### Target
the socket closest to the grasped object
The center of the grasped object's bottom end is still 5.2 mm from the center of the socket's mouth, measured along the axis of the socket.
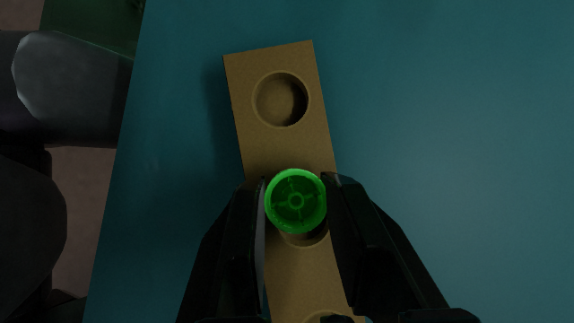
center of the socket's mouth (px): (303,219)
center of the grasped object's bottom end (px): (294,196)
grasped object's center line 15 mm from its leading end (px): (296,201)
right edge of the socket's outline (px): (331,218)
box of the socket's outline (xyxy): [276, 191, 330, 246]
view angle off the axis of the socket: 13.5°
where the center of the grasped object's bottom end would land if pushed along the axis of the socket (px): (293,194)
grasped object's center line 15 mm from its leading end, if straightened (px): (295,201)

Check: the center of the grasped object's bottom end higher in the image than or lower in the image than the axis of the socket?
higher
